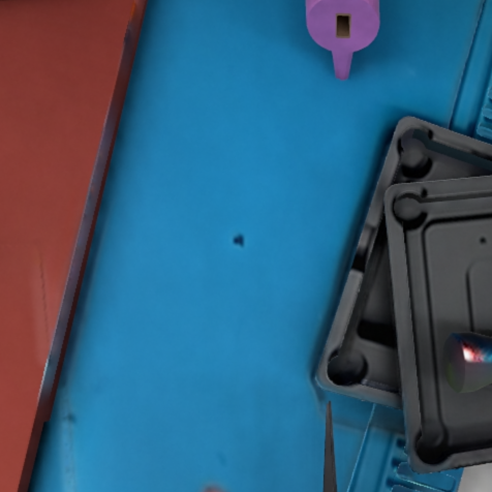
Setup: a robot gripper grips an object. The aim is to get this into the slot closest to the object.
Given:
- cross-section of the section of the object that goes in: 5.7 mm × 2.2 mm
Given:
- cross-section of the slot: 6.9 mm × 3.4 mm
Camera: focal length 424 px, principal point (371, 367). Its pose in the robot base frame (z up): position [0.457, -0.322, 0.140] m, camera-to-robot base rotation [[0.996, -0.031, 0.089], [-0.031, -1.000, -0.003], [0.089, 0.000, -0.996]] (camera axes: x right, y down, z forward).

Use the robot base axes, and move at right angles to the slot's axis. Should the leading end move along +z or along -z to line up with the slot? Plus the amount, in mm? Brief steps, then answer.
Move right ≈ 6.9 mm, along [1.00, 0.00, 0.02]
Move farther from the camera ≈ -1.6 mm, along [0.02, 0.00, -1.00]
z: 6.9 × 0.02 + -1.6 × -1.0 = 1.7 mm
=> +z, 1.7 mm
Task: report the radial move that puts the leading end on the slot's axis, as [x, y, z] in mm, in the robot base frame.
[6.9, 0.0, 1.7]
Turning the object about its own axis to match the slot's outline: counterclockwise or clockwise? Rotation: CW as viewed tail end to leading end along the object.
Clockwise
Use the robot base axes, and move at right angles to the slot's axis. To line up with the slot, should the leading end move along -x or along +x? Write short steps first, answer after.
Move right ≈ 6.9 mm, along [1.00, 0.00, 0.02]
Move farther from the camera ≈ -1.6 mm, along [0.02, 0.00, -1.00]
x: 6.9 × 1.0 + -1.6 × 0.02 = 6.9 mm
=> +x
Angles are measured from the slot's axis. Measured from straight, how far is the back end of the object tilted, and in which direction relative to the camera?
4°, away from the camera
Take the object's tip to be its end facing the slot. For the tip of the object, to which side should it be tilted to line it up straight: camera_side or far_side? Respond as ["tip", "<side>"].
["tip", "far_side"]
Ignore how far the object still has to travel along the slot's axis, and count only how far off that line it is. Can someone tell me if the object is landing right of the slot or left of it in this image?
It's landing left of it.
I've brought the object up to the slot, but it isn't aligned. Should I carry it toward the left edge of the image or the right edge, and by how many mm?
The right edge, 6.9 mm
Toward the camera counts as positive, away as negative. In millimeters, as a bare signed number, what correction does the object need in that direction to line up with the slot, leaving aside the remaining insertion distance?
1.6
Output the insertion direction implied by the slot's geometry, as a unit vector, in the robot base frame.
[0.00, 1.00, 0.00]
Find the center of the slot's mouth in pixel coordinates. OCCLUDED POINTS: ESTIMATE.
(343, 26)
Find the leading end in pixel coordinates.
(328, 402)
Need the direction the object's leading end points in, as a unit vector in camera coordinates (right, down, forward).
[-0.02, -1.00, -0.07]
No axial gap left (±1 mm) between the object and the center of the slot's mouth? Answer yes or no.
No
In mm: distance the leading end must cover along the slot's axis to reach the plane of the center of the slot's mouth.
102.0 mm
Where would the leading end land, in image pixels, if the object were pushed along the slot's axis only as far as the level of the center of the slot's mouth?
(318, 30)
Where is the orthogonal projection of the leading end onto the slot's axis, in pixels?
(353, 401)
